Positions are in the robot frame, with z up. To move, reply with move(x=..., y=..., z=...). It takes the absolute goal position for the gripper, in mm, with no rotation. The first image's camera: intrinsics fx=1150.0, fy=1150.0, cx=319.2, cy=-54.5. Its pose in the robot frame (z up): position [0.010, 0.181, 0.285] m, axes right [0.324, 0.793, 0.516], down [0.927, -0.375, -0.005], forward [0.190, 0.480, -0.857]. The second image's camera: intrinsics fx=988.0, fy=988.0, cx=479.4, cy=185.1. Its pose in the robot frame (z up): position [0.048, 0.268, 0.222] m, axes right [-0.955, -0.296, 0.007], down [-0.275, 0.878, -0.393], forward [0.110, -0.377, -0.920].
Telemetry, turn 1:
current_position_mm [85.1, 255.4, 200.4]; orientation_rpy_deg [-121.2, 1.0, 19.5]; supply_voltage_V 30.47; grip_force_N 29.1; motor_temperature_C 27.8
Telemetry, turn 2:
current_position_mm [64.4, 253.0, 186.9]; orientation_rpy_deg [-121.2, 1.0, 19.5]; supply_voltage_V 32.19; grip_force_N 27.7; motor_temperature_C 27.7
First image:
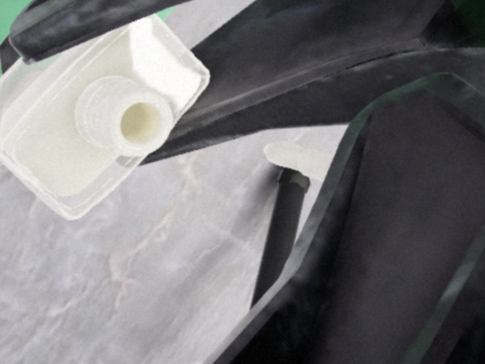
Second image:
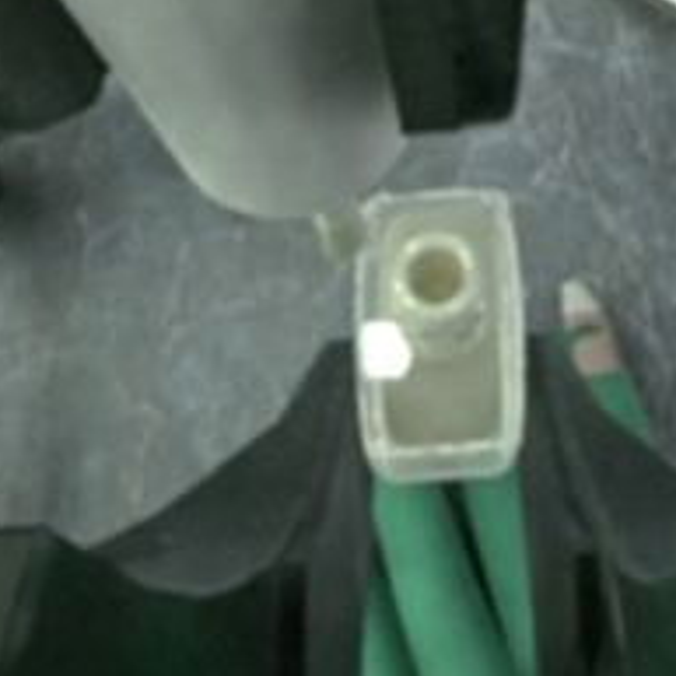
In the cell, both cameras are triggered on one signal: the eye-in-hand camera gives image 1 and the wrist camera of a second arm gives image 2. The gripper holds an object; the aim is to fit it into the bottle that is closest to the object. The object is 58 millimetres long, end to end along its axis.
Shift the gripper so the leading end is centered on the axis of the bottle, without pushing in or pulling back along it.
move(x=60.1, y=245.1, z=186.9)

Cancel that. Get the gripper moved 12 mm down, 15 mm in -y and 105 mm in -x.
move(x=-40.6, y=238.0, z=174.9)

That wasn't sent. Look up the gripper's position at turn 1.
[85.1, 255.4, 200.4]
